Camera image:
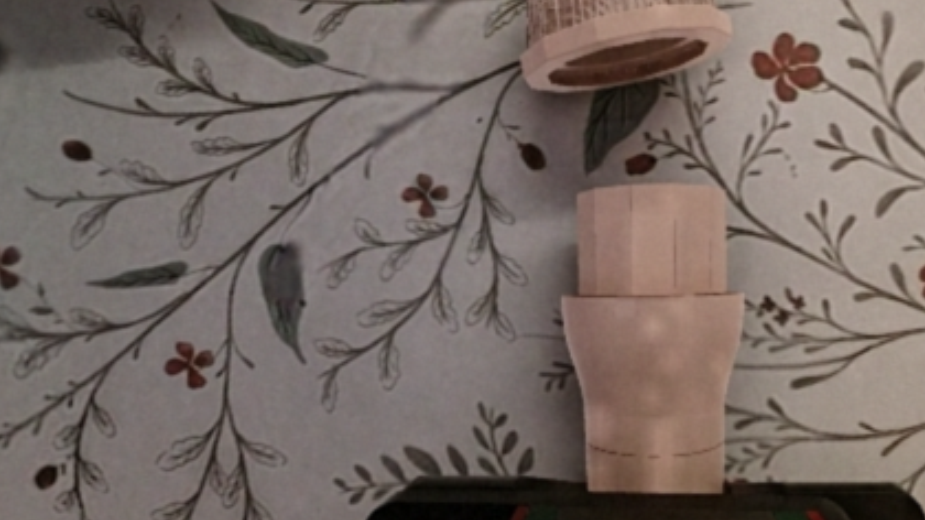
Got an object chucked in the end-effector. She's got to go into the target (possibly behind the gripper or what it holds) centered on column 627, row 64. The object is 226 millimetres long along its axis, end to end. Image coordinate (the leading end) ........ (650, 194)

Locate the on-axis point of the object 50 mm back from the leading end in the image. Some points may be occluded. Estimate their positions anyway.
(653, 393)
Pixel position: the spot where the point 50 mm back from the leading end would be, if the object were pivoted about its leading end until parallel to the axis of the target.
(683, 385)
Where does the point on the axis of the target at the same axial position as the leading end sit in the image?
(650, 194)
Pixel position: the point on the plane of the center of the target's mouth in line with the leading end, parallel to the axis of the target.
(627, 63)
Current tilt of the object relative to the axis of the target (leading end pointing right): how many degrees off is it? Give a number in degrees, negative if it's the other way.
9.0
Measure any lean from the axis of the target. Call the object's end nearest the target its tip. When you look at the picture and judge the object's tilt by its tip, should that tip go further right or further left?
The tip should go further left.
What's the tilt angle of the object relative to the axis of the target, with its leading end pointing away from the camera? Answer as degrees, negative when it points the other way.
6.8
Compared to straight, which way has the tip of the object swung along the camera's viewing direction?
Away from the camera
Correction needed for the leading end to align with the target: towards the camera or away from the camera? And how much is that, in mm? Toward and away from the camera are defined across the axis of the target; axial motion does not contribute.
Hard to tell from this view: somewhere between 5.0 mm towards and 6.0 mm away. I'd look again from closer, or from another side.
